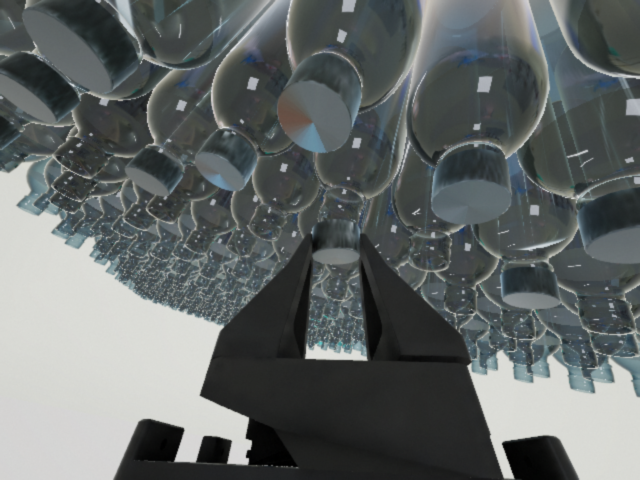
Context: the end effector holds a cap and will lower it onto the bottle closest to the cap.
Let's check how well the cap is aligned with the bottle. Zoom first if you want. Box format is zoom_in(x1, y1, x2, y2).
zoom_in(300, 180, 400, 280)
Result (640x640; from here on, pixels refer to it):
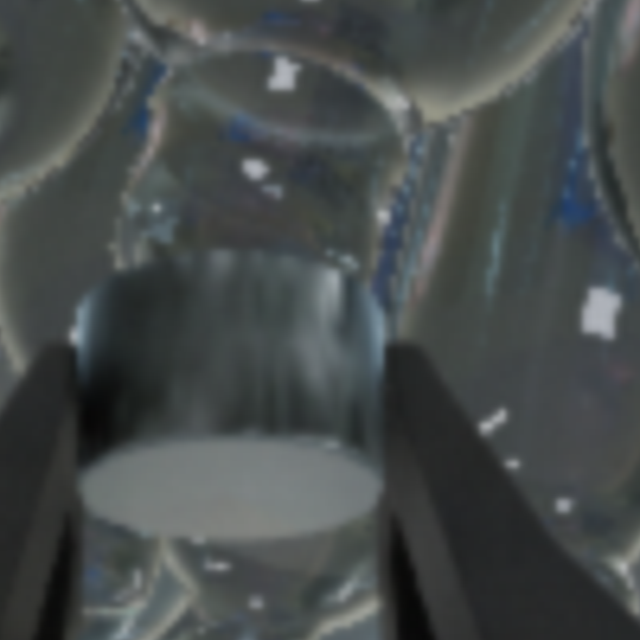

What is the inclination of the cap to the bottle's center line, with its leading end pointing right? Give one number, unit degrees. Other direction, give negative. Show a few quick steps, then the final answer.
Leading end at (228, 321)
10 mm back along its center line: (229, 421)
If it were straight, that would be at (201, 413)
The difference has a component of 29.3 px right
At about 11.11 px/mm, that's 29.3 / 11.11 = 2.6 mm
Its tail end leans asin(2.6 / 10) = 15° that way, so its leading end points left
Final answer: -15

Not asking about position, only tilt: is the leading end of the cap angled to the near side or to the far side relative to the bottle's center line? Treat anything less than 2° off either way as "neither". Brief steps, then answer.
If it were straight, the cap would be seen about 59° from end-on
It's seen about 64° from end-on
Its tail end leans 64 - 59 = 5° to the far side, so its leading end points to the near side
Final answer: near side

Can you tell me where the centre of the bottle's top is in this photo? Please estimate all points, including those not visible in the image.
(235, 280)

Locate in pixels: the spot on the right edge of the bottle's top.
(361, 317)

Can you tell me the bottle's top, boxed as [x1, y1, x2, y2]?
[110, 199, 361, 351]

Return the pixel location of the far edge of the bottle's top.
(216, 342)

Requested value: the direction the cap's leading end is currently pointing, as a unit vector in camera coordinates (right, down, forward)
[0.02, -0.92, 0.40]

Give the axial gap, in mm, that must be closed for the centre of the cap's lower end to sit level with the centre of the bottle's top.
4.6 mm

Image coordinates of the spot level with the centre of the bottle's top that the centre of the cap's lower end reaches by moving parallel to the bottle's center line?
(240, 281)
